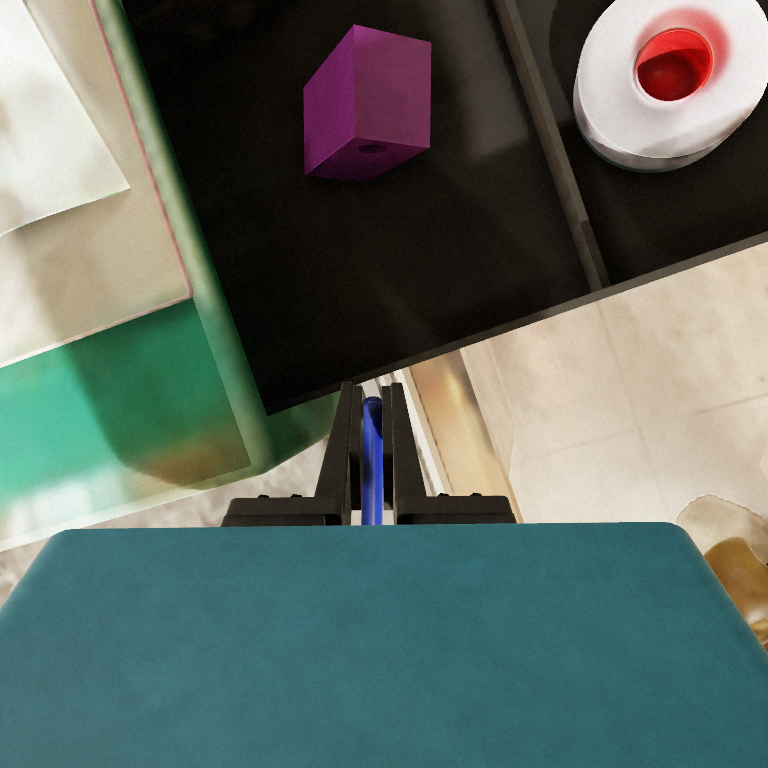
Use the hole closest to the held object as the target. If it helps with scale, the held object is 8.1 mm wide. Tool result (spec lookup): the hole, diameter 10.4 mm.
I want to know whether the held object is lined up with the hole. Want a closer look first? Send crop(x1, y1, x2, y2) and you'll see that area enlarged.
crop(150, 30, 590, 470)
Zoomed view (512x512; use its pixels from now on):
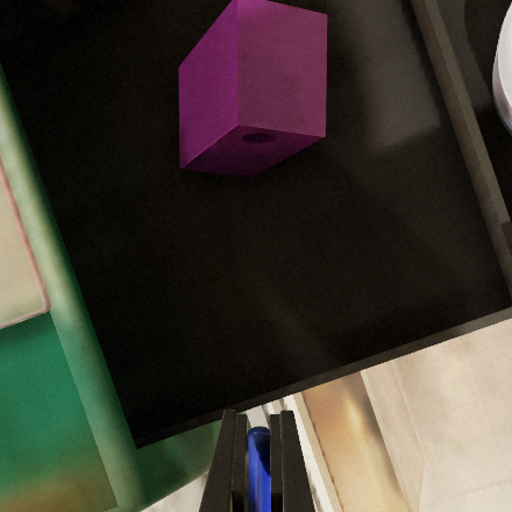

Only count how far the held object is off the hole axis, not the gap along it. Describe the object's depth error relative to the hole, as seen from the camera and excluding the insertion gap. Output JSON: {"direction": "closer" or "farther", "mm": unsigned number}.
{"direction": "closer", "mm": 3.1}

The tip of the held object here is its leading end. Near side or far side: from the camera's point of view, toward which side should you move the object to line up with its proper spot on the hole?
Far side
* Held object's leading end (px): (260, 427)
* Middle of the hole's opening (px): (259, 138)
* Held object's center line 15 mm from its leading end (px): (259, 473)
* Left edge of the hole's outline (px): (241, 138)
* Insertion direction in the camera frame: [0.00, -0.99, -0.11]
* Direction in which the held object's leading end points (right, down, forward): [0.02, -0.99, -0.16]
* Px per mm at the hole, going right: 3.3
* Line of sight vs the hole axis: 74 deg
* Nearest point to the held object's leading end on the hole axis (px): (259, 426)
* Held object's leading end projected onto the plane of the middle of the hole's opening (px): (260, 135)
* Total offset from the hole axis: 3.1 mm
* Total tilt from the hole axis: 3 deg
